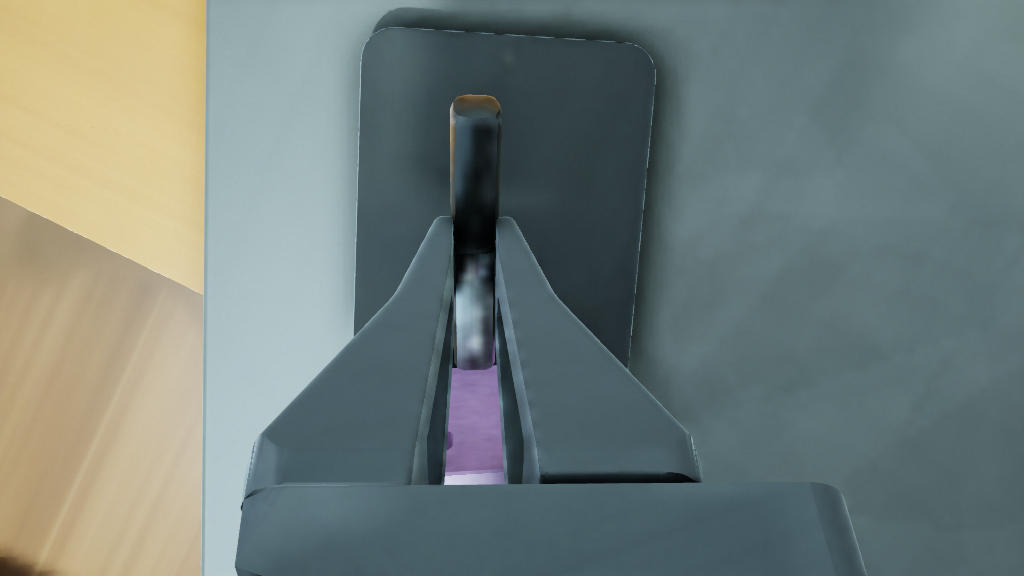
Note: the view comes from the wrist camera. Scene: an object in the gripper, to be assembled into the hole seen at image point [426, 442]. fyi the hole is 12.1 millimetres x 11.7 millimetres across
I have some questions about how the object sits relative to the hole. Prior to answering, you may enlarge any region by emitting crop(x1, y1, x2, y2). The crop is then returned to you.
crop(330, 190, 670, 530)
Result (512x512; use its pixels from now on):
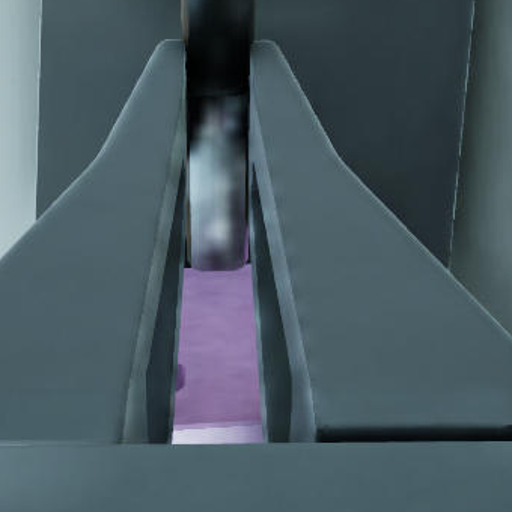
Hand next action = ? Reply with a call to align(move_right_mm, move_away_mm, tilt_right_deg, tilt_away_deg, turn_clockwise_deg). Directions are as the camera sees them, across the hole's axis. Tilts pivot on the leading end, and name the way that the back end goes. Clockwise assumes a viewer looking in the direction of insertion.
align(-11.8, 2.1, -3, 28, 2)
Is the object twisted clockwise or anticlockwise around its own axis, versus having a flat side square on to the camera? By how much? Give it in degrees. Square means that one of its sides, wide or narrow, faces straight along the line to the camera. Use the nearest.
Anticlockwise, 2°
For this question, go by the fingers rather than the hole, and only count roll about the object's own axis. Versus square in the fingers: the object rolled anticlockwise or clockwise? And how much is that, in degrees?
Anticlockwise, 1°
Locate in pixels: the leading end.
[217, 251]
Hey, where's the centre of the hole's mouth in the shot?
[145, 379]
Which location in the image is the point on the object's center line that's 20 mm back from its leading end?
[217, 144]
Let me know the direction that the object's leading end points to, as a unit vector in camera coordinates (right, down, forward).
[-0.03, 0.76, 0.65]
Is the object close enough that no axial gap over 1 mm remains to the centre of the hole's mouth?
No
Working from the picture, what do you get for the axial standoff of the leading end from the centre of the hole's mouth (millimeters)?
19.1 mm
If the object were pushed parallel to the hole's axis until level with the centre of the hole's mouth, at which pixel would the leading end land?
[226, 377]
